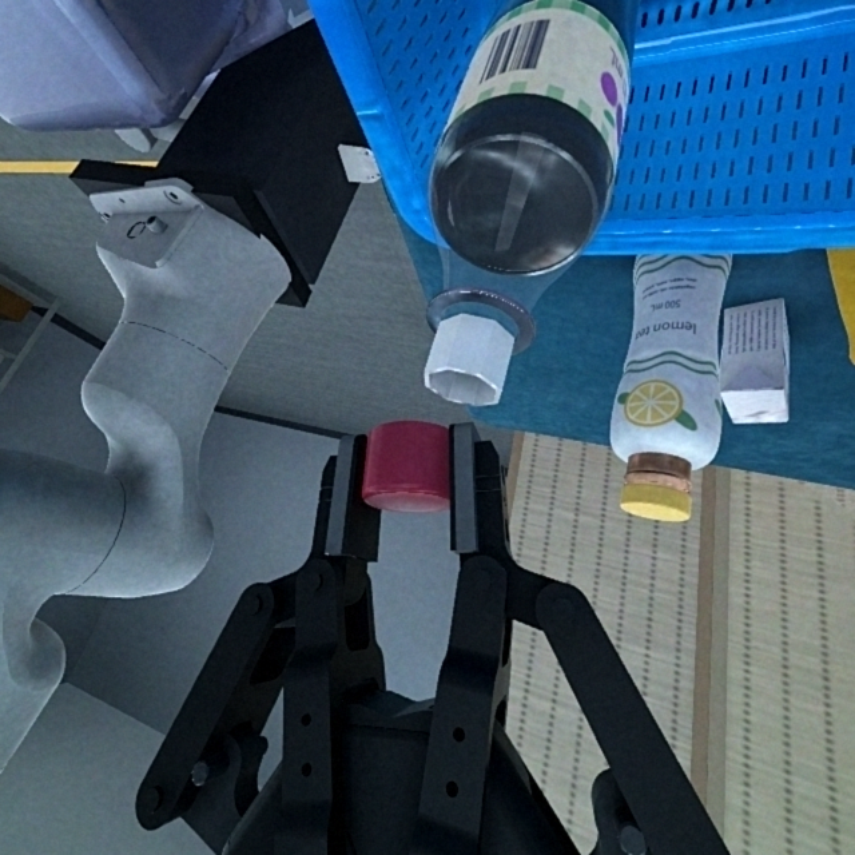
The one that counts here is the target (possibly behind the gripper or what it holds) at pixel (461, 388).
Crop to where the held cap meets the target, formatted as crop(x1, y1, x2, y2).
crop(290, 280, 540, 530)
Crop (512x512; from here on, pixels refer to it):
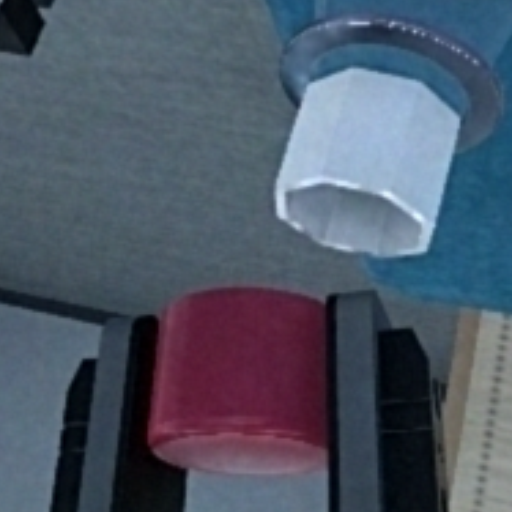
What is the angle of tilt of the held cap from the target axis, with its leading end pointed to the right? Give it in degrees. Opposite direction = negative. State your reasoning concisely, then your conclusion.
Leading end at (254, 327)
20 mm back along its center line: (247, 451)
If it were straight, that would be at (216, 449)
The difference has a component of 30.5 px to the right
At about 6.69 px/mm, that's 30.5 / 6.69 = 4.6 mm
Its rear end leans asin(4.6 / 20) = 13° that way, so its leading end points to the left
So: -13
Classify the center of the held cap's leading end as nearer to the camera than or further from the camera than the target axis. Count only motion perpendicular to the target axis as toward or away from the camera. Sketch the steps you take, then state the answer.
Leading end at (254, 327), target at (352, 220)
Gap along the axis ≈ 14.3 mm
Pushed straight on, it lands at (279, 246)
Its miss has a component of 45.5 px further from the camera
Scale that way ≈ 2.54 px/mm
Offset = 45.5 / 2.54 = 17.9 mm
So: Further
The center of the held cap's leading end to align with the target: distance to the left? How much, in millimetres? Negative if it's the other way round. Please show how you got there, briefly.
Leading end at (254, 327), target at (352, 220)
Gap along the axis ≈ 14.3 mm
Pushed straight on, it lands at (279, 246)
Its miss has a component of 62.6 px to the left
Scale that way ≈ 6.54 px/mm
Offset = 62.6 / 6.54 = 9.6 mm
So: -9.6
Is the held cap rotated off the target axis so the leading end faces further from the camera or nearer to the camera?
Further
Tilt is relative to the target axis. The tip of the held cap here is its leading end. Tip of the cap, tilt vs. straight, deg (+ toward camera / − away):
-7°
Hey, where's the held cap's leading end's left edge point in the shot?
(160, 320)
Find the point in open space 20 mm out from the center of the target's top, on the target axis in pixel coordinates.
(315, 351)
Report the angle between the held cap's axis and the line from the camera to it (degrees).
67 deg
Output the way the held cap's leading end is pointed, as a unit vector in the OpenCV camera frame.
[0.04, -0.91, 0.42]
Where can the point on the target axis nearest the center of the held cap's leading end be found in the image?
(326, 312)
